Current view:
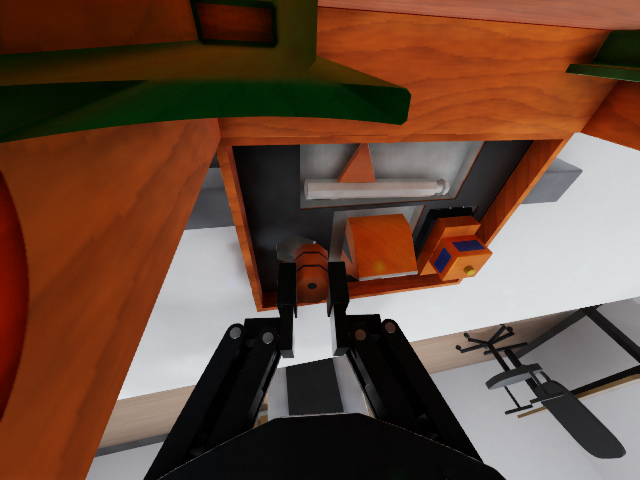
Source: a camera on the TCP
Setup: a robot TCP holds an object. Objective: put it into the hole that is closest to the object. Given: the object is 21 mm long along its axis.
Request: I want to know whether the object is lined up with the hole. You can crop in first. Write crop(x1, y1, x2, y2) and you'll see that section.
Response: crop(250, 200, 360, 310)
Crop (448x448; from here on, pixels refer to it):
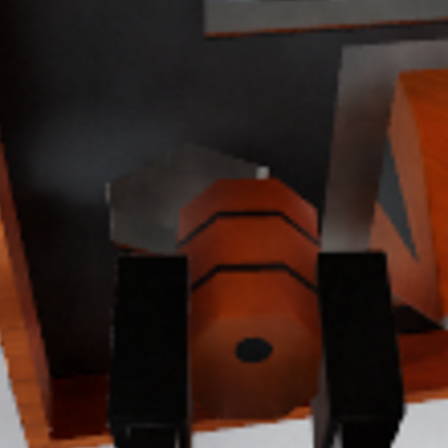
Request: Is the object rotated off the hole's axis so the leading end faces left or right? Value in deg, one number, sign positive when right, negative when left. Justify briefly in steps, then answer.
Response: Leading end at (246, 228)
20 mm back along its center line: (252, 364)
If it were straight, that would be at (278, 377)
The difference has a component of 23.4 px left
At about 10.42 px/mm, that's 23.4 / 10.42 = 2.2 mm
Its rear end leans asin(2.2 / 20) = 6° that way, so its leading end points right
Answer: 6
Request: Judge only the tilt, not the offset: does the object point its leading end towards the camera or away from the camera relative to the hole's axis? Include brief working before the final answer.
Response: Leading end at (246, 228)
20 mm back along its center line: (252, 364)
If it were straight, that would be at (278, 377)
The difference has a component of 15.9 px towards the camera
At about 5.89 px/mm, that's 15.9 / 5.89 = 2.7 mm
Its rear end leans asin(2.7 / 20) = 8° that way, so its leading end points away from the camera
Answer: away
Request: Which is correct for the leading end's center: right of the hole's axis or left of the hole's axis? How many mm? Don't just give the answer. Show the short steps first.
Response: Leading end at (246, 228), hole at (190, 209)
Gap along the axis ≈ 4.1 mm
Pushed straight in, it lands at (241, 202)
Its miss has a component of 51.7 px right
Scale that way ≈ 8.73 px/mm
Offset = 51.7 / 8.73 = 5.9 mm
Answer: 5.9 mm right
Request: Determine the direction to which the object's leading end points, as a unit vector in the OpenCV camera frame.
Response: [-0.06, -0.59, 0.80]
